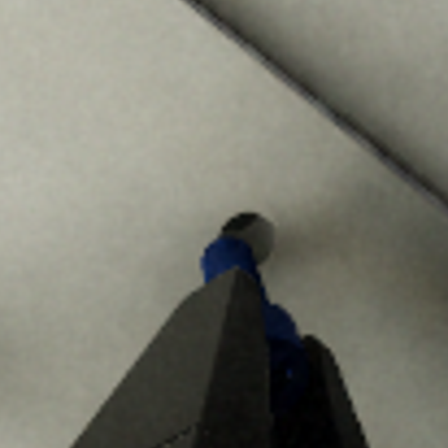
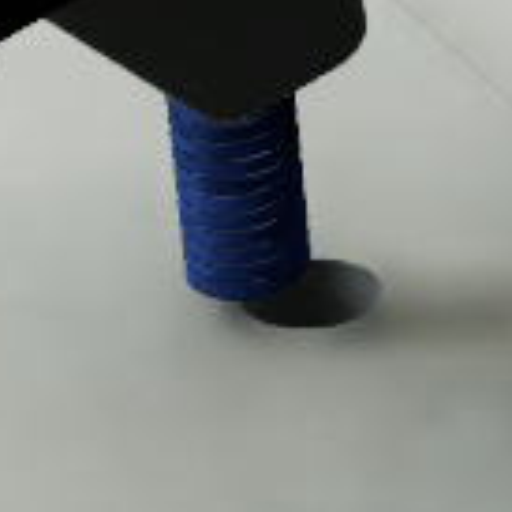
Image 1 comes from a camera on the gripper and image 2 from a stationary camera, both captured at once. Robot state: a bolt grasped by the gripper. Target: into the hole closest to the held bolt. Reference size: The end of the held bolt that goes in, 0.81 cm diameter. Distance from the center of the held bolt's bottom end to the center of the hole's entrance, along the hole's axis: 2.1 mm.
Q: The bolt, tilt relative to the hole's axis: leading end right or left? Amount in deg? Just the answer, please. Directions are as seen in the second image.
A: right, 1°
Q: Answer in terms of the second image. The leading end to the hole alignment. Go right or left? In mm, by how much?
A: right, 3.9 mm
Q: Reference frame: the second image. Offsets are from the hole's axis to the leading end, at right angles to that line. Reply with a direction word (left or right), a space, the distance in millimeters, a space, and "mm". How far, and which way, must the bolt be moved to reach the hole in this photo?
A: right 3.9 mm
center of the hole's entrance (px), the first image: (247, 240)
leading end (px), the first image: (226, 258)
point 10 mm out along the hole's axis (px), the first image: (257, 269)
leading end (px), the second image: (248, 265)
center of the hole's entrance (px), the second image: (312, 292)
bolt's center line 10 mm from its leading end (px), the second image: (234, 132)
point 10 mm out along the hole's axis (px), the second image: (302, 150)
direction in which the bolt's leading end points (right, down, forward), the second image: [0.08, 0.83, 0.55]
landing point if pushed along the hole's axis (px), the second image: (250, 294)
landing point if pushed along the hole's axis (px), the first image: (224, 252)
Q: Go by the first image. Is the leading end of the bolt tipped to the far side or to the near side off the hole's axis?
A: near side
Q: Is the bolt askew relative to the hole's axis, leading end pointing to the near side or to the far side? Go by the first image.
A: near side
